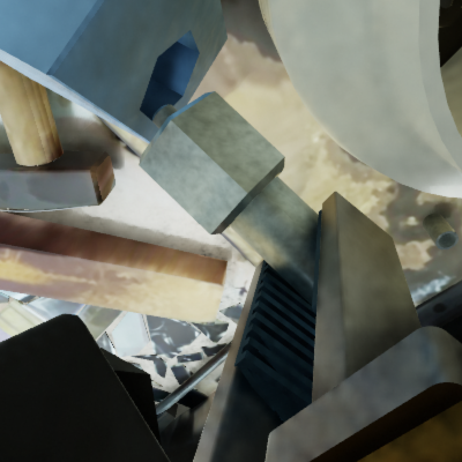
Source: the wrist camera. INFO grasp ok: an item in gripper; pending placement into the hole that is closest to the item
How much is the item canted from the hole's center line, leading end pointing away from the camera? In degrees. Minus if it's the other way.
1

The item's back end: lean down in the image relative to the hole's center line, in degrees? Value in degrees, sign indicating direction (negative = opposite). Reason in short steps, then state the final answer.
Leading end at [160, 112]
50 mm back along its center line: [277, 223]
If it were straight, that would be at [302, 189]
The difference has a component of 41.4 px down in the image
At about 3.28 px/mm, that's 41.4 / 3.28 = 12.6 mm
Its back end leans asin(12.6 / 50) = 15° that way, so its leading end points up in the image
Answer: 15

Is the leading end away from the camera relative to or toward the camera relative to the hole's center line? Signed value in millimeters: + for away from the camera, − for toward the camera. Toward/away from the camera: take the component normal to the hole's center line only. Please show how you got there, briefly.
Leading end at [160, 112], hole at [172, 79]
Gap along the axis ≈ 7.5 mm
Pushed straight in, it lands at [139, 100]
Its miss has a component of 18.5 px toward the camera
Scale that way ≈ 1.25 px/mm
Offset = 18.5 / 1.25 = 14.8 mm
Answer: -14.8

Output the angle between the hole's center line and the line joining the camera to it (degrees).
68°

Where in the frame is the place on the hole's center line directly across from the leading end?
[190, 89]
